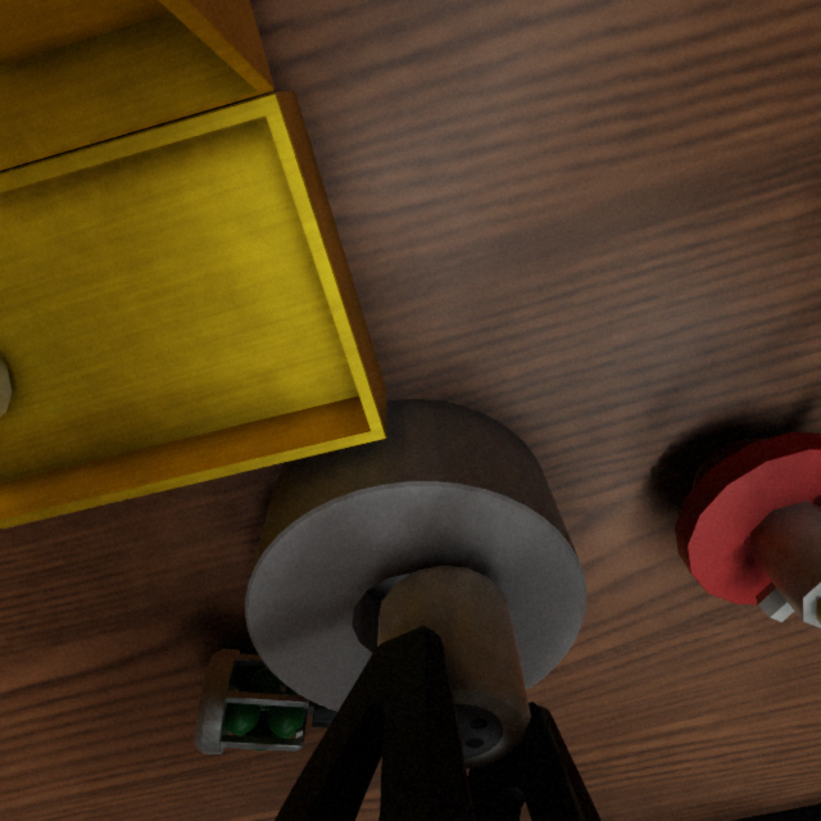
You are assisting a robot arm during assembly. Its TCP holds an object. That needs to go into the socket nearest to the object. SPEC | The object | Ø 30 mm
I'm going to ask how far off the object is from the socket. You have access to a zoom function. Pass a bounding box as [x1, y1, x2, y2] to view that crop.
[290, 350, 660, 720]
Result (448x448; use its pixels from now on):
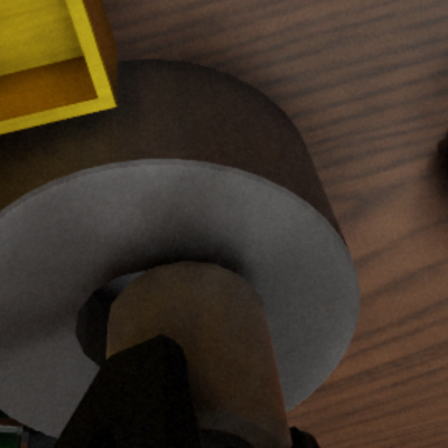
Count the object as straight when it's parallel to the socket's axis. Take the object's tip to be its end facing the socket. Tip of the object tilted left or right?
Right
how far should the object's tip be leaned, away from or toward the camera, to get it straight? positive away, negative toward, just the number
+2°
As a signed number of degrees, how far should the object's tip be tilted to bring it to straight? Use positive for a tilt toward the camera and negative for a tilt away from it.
-2°
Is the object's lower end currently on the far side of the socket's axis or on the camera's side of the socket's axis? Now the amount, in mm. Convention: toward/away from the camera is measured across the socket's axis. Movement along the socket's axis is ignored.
camera's side, 7.9 mm
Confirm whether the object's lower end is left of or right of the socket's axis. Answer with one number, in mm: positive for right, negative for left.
6.6
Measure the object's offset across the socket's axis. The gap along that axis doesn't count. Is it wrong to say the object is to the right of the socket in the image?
No
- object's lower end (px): [186, 311]
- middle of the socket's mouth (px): [154, 328]
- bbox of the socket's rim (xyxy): [76, 270, 232, 380]
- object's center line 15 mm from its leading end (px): [191, 380]
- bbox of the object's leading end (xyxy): [111, 257, 262, 360]
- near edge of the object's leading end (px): [182, 257]
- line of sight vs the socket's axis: 49°
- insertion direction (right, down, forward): [-0.04, -0.49, 0.87]
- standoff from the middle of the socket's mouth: 3.5 mm
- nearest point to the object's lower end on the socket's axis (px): [155, 342]
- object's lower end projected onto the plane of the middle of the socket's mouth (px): [185, 297]
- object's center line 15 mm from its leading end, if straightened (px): [194, 378]
